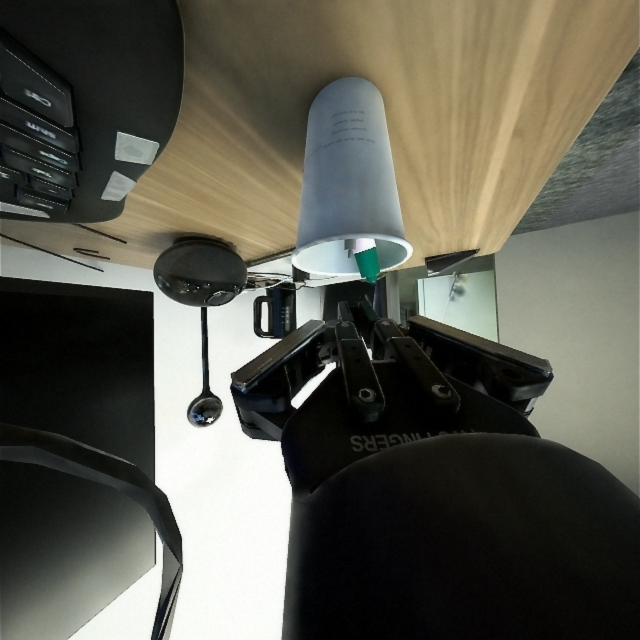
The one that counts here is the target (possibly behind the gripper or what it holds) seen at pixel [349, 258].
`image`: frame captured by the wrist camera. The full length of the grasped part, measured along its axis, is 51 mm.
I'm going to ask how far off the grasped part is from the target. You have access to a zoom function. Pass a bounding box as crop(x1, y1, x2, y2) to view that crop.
crop(290, 250, 390, 350)
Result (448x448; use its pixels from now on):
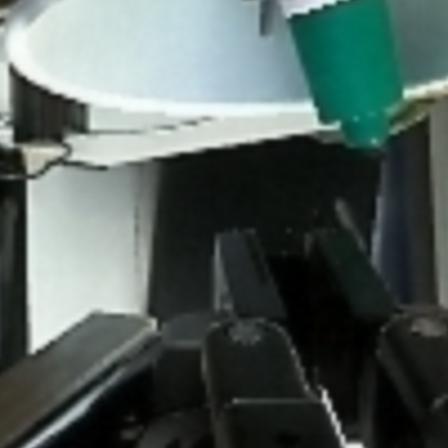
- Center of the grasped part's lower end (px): [277, 261]
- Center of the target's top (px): [267, 39]
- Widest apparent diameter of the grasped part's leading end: 69 px
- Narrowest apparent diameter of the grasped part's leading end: 8 px
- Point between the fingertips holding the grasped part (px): [278, 278]
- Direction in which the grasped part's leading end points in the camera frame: [-0.03, -1.00, 0.07]
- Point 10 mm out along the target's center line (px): [269, 96]
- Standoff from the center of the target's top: 38.4 mm
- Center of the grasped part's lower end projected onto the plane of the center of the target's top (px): [268, 49]
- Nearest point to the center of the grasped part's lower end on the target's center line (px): [276, 258]
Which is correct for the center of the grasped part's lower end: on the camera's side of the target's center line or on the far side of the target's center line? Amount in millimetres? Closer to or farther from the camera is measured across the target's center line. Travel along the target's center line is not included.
Hard to tell from this view: probably between 2.0 mm to the far side and 13.0 mm to the far side. I'd look again from closer, or from another side.
